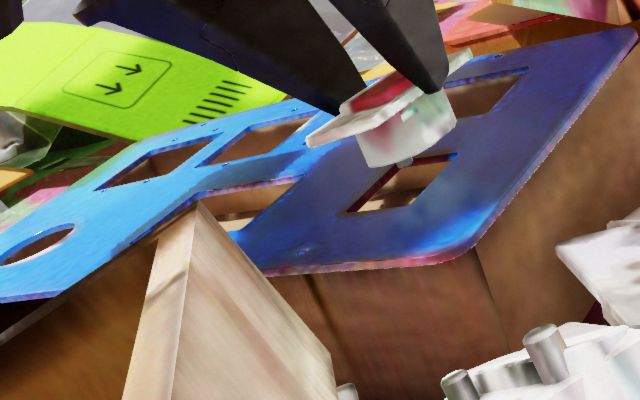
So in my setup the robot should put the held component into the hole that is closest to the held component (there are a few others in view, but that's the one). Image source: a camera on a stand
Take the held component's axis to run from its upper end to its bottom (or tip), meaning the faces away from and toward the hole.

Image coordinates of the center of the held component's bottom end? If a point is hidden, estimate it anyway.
(418, 155)

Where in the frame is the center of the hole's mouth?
(403, 182)

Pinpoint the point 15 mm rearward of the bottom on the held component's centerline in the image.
(396, 104)

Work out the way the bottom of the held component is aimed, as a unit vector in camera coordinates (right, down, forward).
[0.41, 0.89, 0.19]

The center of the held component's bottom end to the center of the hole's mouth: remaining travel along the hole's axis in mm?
5.6 mm

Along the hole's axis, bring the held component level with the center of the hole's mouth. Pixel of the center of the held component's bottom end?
(425, 174)

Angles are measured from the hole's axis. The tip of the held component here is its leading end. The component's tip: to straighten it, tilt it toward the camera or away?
Away, by 6.2°.

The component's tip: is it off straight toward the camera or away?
Toward, by 6.2°.

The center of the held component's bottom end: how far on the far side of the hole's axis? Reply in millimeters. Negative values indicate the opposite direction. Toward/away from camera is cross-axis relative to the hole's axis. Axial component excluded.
+0.5

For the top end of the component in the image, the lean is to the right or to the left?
left

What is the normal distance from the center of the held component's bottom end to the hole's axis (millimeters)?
6.1
